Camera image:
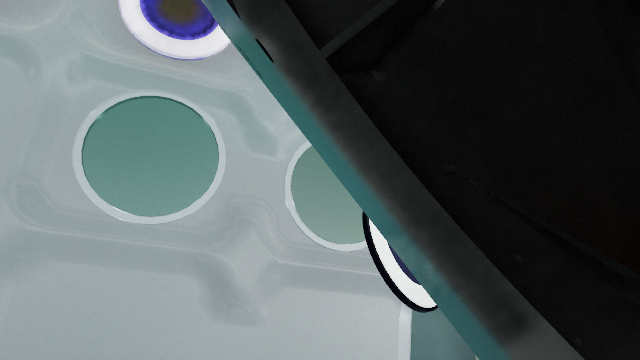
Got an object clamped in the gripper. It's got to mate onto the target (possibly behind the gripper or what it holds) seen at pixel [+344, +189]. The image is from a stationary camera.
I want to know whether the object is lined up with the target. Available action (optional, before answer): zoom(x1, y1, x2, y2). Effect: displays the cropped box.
zoom(200, 10, 540, 350)
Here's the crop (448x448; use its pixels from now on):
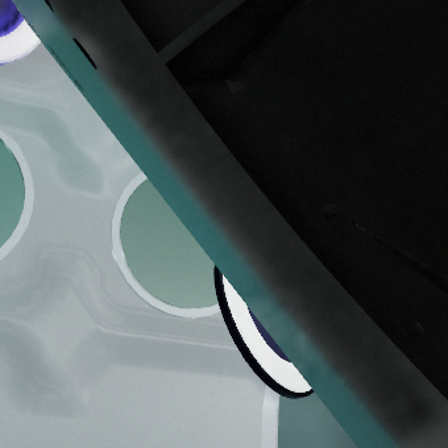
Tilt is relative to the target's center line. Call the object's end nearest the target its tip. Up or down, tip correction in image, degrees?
Up 9°
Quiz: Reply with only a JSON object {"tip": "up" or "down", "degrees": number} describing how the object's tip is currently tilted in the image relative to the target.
{"tip": "down", "degrees": 9}
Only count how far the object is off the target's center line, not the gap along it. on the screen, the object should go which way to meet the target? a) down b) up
b
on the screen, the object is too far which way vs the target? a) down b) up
a
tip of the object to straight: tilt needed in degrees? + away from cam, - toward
+34°
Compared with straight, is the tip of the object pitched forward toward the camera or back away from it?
The tip is pitched forward toward the camera.
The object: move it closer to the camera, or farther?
Closer
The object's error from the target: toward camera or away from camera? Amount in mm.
Away from camera, 6.5 mm.
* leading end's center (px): (266, 315)
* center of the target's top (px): (190, 236)
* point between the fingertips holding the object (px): (317, 272)
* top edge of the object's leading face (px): (229, 242)
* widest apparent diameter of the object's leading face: 171 px
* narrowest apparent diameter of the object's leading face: 72 px
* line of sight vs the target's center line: 26 degrees
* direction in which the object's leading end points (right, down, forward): [-0.71, 0.47, 0.52]
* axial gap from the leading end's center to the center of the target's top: 14.8 mm
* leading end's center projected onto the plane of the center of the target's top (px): (240, 319)
